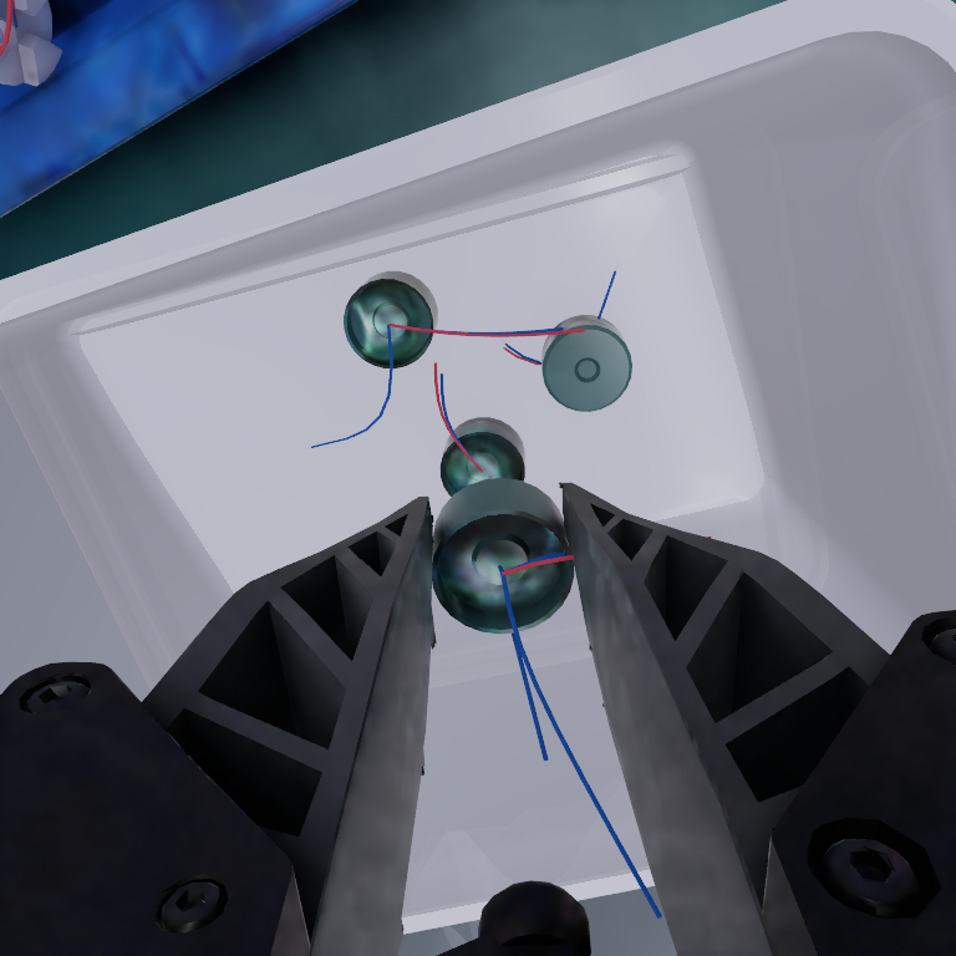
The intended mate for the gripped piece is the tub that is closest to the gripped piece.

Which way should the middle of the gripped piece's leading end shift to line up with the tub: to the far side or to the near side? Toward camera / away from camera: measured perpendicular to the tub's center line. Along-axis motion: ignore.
far side
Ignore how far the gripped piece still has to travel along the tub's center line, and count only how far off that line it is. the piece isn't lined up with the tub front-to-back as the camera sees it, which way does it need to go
back, away from the camera
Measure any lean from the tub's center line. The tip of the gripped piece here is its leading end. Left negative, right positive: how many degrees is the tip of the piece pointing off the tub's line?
-4°
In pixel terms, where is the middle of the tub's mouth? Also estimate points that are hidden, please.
(400, 589)
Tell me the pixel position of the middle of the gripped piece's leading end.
(499, 536)
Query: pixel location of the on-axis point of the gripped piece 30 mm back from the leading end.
(510, 656)
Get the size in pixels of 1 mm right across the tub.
6.5
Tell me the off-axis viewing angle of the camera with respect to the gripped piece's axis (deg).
28°
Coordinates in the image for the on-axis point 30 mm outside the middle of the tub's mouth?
(368, 715)
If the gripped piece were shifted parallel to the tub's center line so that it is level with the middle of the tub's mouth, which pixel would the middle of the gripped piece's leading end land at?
(499, 532)
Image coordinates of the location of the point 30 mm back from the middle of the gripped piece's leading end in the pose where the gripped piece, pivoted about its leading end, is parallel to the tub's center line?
(492, 654)
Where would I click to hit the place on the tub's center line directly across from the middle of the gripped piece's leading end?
(399, 593)
